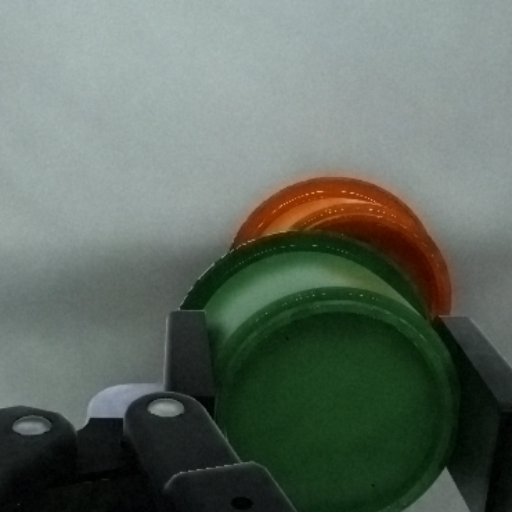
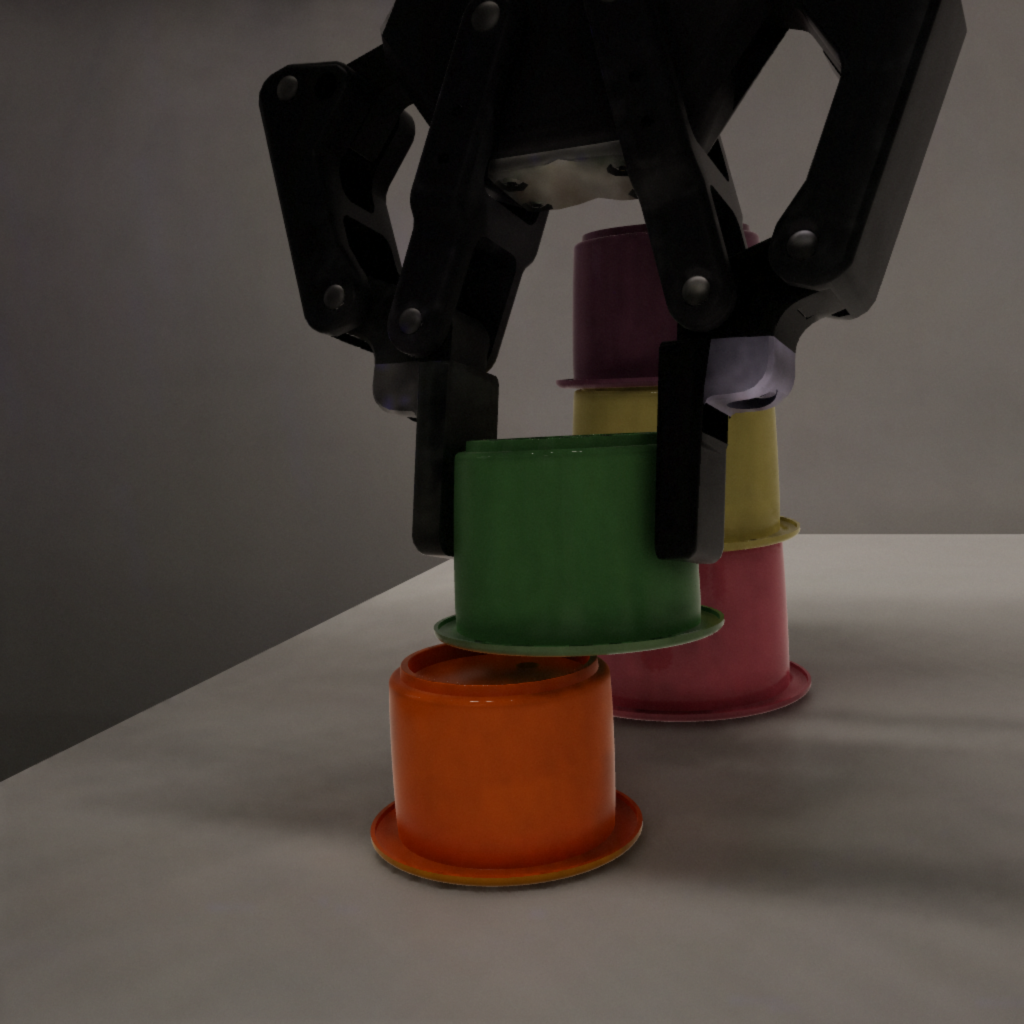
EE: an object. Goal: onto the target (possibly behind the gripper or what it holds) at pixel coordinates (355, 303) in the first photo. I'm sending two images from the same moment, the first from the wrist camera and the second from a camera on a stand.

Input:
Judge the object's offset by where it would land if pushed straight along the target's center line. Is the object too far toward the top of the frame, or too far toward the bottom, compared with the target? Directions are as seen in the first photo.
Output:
Too far toward the bottom
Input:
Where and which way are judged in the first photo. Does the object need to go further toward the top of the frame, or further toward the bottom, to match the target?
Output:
Further toward the top
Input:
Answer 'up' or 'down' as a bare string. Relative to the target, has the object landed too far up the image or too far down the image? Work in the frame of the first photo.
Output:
down
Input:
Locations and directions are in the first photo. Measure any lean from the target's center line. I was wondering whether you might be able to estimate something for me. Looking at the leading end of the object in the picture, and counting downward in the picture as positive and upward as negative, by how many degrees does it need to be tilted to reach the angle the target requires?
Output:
+3°
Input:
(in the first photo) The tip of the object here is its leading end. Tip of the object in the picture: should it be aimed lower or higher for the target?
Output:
lower
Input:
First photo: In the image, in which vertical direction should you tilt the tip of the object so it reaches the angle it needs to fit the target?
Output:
Down
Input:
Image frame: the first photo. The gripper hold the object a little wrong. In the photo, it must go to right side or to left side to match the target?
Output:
Right side
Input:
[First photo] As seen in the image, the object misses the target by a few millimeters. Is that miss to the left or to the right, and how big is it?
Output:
To the left, 11.3 mm
